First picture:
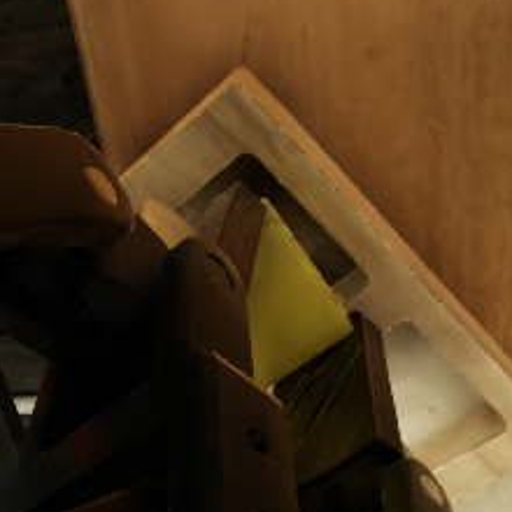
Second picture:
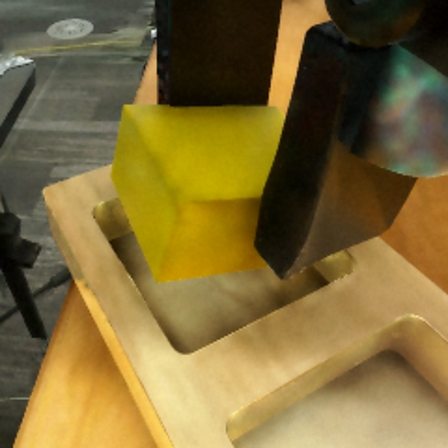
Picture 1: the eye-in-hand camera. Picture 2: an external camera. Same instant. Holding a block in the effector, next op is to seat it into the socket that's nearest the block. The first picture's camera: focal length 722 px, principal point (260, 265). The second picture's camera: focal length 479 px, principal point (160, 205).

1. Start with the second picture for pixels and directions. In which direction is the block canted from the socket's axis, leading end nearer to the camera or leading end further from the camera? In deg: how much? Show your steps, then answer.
If it were straight, the block would be seen about 45° from end-on
It's seen about 53° from end-on
Its back end leans 53 - 45 = 8° further from the camera, so its leading end points nearer to the camera
Answer: Nearer, 8 degrees
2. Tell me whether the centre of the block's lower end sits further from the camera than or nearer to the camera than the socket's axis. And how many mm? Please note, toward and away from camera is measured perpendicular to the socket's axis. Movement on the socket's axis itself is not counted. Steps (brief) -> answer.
The second picture: leading end at (212, 217), socket at (215, 236)
The first picture: leading end at (238, 294), socket at (245, 270)
Let g be the gap along the axis, d the offset away from the second picture's camera, and s the offset to the right in the second picture
s ≈ -0.9 mm
In the second picture it looks 3.4 mm out along the axis: 0.68 g + 0.74 d = 3.4
In the first picture it looks 5.1 mm out along the axis: 0.49 g - 0.81 d - 0.32 s = 5.1
Solving: g = 6.9 mm, d = -1.8 mm
Answer: Nearer, 1.8 mm
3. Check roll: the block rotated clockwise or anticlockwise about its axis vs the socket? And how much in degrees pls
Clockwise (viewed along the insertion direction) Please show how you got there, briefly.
Across its leading end, its midline runs from (129, 224) to (284, 211)
Matched to the socket, that would run from (134, 233) to (277, 203)
So it's rolled about 8° clockwise
Answer: Clockwise, 8 degrees
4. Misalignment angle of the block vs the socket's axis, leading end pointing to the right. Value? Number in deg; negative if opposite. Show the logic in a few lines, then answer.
Leading end at (212, 217)
10 mm back along its center line: (226, 173)
If it were straight, that would be at (213, 176)
The difference has a component of 12.9 px to the right
At about 5.88 px/mm, that's 12.9 / 5.88 = 2.2 mm
Its back end leans asin(2.2 / 10) = 13° that way, so its leading end points to the left
Answer: -13
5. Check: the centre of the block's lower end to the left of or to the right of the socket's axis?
Left
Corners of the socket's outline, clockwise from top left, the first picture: (119, 258), (248, 147), (374, 282), (243, 374)
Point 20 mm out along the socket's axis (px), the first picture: (232, 321)
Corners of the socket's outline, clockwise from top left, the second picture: (88, 210), (240, 152), (363, 266), (179, 360)
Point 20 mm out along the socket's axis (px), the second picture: (219, 155)
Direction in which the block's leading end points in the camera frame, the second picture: [-0.19, 0.78, 0.60]
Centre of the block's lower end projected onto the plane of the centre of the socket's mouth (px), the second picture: (211, 242)
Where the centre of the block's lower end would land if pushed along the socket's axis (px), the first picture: (242, 277)
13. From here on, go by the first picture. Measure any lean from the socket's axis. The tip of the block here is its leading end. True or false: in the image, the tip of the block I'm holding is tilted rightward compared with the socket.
False
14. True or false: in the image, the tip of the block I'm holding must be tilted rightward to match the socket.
True
